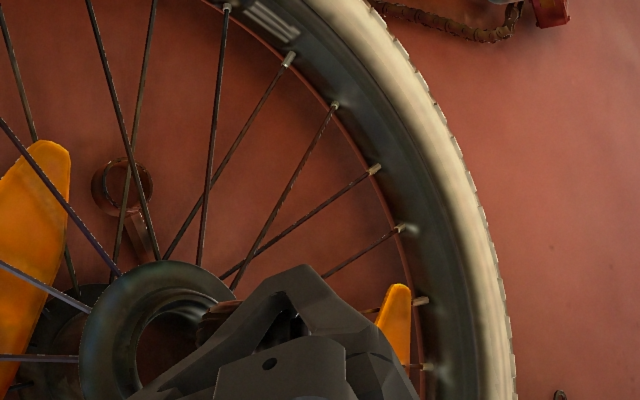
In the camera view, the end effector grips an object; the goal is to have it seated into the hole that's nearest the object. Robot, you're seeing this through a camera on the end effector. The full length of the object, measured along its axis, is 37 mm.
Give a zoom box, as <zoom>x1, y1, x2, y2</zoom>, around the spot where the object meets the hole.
<zoom>40, 100, 340, 400</zoom>
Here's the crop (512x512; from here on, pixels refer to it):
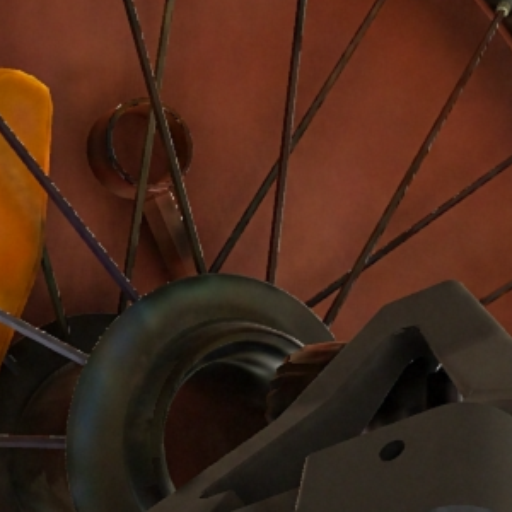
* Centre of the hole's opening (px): [256, 437]
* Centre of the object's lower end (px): [306, 415]
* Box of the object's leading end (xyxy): [260, 349, 348, 483]
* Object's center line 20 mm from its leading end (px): [399, 404]
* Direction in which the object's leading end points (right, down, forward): [-0.83, 0.19, 0.52]
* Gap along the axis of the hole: 0.48 cm
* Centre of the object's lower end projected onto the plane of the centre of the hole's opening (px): [291, 417]
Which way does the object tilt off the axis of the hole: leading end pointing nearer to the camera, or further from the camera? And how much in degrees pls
Nearer, 16 degrees
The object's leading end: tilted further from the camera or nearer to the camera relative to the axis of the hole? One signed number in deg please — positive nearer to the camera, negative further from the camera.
+16
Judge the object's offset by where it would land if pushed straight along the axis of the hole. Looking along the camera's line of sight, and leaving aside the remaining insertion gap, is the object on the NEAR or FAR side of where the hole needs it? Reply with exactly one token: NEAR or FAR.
FAR
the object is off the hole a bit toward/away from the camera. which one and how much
away, 7.3 mm
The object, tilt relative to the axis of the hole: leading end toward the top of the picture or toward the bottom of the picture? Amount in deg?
0 degrees
